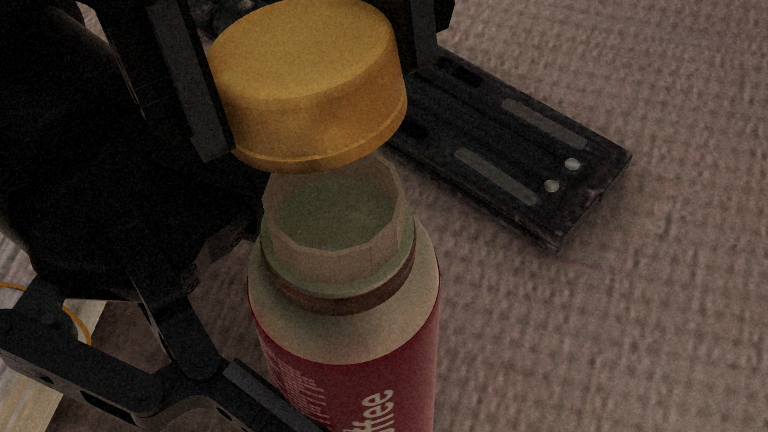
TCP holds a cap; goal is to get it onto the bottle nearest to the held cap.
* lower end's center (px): (315, 113)
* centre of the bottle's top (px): (333, 196)
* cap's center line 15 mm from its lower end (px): (300, 54)
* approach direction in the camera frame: [0.02, 0.55, 0.83]
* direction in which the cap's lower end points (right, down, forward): [0.15, 0.72, 0.68]
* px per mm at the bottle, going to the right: 4.2
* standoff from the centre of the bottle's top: 27.2 mm
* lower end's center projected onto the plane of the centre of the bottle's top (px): (324, 187)
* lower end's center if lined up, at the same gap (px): (325, 122)
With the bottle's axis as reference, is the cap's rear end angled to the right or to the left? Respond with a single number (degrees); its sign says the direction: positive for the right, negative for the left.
-6
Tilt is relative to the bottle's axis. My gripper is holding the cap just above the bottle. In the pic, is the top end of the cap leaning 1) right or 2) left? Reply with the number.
2
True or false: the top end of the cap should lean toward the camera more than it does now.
True
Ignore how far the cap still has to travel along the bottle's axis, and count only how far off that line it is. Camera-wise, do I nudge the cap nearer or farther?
nearer
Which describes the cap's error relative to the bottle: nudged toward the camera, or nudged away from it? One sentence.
It's nudged away from the camera.
